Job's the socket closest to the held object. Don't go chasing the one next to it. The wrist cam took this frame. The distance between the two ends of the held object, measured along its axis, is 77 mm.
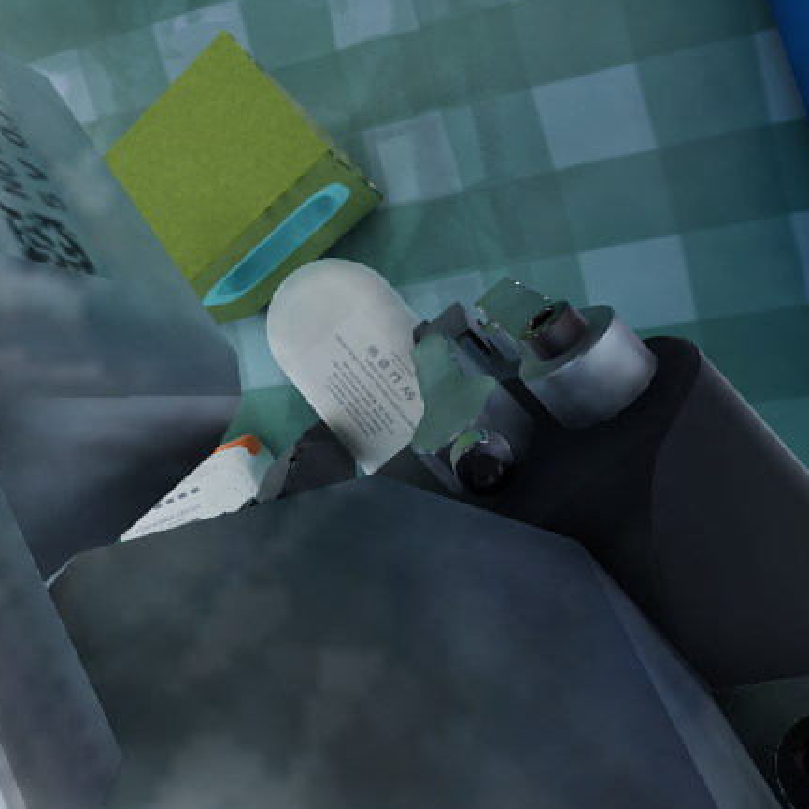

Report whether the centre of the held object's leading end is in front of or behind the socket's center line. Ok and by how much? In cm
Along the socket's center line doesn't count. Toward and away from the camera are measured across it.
Unclear from this view: somewhere between 0.90 cm in front and 0.20 cm behind. A closer look or another angle would help.
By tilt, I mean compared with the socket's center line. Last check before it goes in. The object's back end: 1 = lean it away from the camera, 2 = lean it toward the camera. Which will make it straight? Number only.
1
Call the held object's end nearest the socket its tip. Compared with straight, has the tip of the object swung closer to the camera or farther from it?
farther
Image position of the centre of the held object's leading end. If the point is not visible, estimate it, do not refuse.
(295, 276)
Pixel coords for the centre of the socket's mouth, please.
(278, 247)
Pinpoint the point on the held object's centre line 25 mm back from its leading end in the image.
(351, 343)
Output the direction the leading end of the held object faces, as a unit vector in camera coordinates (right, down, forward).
[-0.63, -0.76, 0.17]
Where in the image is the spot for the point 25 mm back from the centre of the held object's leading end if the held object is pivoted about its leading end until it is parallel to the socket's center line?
(351, 343)
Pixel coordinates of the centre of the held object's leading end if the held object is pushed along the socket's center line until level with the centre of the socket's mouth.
(273, 250)
